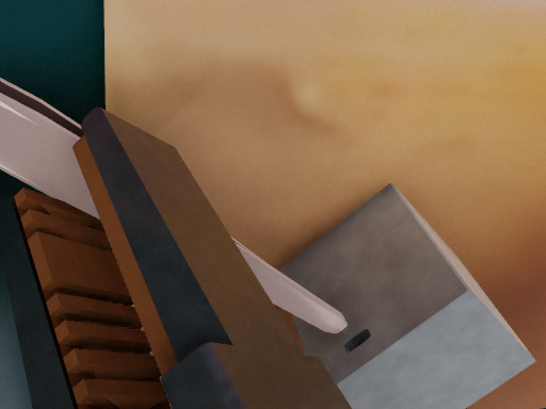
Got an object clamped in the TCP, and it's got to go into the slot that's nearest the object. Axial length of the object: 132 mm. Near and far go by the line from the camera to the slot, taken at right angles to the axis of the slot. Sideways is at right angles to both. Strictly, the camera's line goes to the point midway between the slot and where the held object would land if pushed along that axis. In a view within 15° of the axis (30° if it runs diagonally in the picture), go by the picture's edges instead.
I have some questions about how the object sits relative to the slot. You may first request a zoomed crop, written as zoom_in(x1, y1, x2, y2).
zoom_in(240, 250, 390, 400)
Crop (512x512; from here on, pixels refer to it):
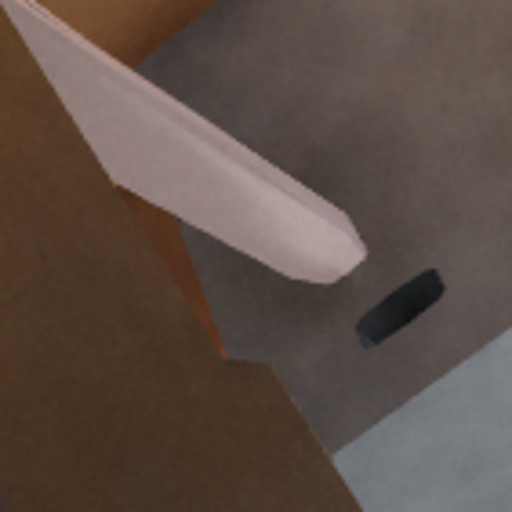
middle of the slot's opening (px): x=399, y=308
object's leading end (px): x=342, y=260
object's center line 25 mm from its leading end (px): x=111, y=119
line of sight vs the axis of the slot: 41 degrees
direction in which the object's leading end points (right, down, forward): [0.61, 0.46, 0.65]
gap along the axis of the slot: 4 mm
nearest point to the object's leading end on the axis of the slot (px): x=369, y=285
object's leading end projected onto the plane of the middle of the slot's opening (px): x=372, y=284
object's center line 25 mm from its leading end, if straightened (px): x=111, y=81
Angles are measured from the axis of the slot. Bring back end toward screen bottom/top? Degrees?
Toward screen top, 4°
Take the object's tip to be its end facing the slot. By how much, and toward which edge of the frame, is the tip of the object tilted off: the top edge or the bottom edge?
4° toward the top edge
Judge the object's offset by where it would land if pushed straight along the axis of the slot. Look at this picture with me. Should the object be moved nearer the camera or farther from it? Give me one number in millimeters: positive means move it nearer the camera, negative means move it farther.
+3 mm
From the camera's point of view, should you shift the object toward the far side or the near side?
The near side
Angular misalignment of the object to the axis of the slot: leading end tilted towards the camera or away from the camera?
away
